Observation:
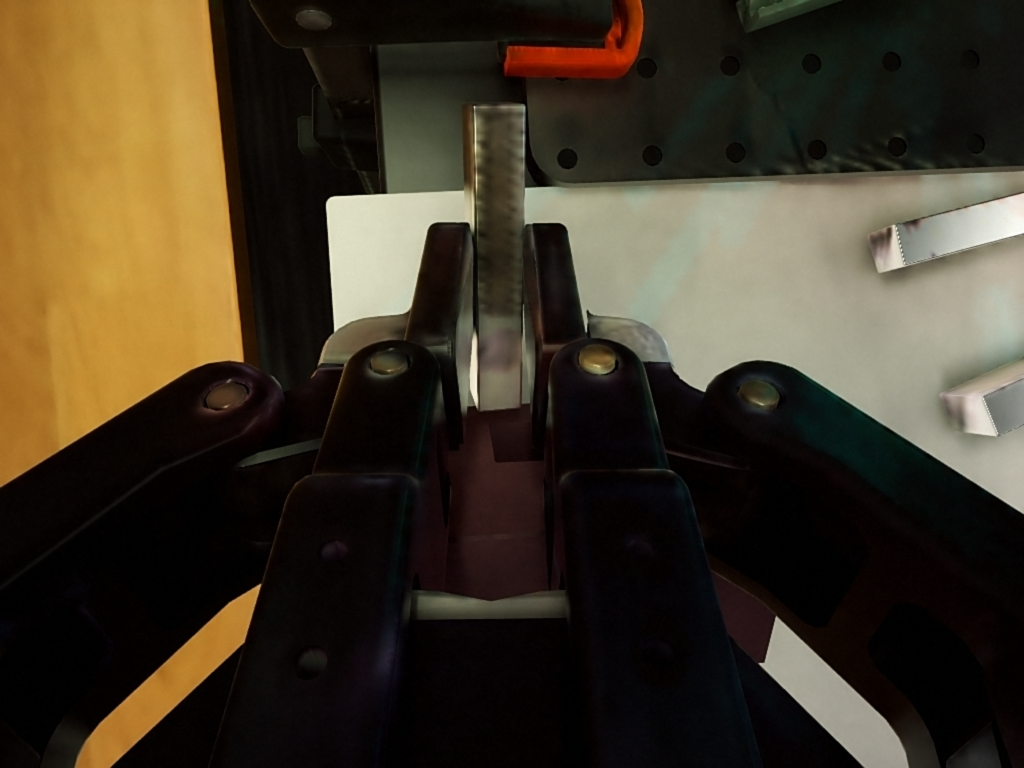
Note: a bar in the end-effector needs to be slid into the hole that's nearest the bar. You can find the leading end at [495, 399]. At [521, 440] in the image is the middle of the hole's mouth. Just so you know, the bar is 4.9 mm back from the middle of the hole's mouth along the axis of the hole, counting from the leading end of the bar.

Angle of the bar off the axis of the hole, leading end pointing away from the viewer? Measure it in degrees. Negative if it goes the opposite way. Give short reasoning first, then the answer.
Leading end at [495, 399]
50 mm back along its center line: [492, 147]
If it were straight, that would be at [492, 147]
The difference has a component of 0.1 px away from the viewer
At about 0.66 px/mm, that's 0.1 / 0.66 = 0.2 mm
Its back end leans asin(0.2 / 50) = 0° that way
Answer: 0
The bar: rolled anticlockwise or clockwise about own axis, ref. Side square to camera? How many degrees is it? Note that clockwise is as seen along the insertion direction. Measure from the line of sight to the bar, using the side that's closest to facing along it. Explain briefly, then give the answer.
Across its leading end, its midline runs from [473, 401] to [516, 397]
Square to the camera, that would run from [473, 400] to [516, 399]
So it's rolled about 10° anticlockwise
Answer: 10° anticlockwise
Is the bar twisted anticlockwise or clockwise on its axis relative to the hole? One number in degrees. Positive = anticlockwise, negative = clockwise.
5
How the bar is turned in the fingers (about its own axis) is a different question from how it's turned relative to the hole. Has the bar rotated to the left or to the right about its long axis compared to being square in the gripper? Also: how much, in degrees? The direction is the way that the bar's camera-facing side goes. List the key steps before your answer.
Across its leading end, its midline runs from [473, 401] to [516, 397]
Square in the fingers, that would run from [473, 399] to [516, 399]
So it's rolled about 11° to the right
Answer: 11° right
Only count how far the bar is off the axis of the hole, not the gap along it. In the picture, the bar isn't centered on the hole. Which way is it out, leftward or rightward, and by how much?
Leftward, 5.4 mm
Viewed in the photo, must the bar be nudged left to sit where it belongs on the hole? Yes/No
No
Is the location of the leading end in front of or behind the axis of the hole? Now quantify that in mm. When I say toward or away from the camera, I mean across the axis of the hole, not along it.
8.4 mm behind
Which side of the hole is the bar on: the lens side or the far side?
the far side
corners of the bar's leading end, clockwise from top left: [469, 389], [511, 386], [522, 410], [478, 414]
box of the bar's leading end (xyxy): [469, 386, 522, 414]
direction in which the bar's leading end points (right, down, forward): [0.00, 0.90, 0.44]
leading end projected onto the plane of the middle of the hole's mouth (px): [495, 420]
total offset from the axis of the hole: 10.0 mm
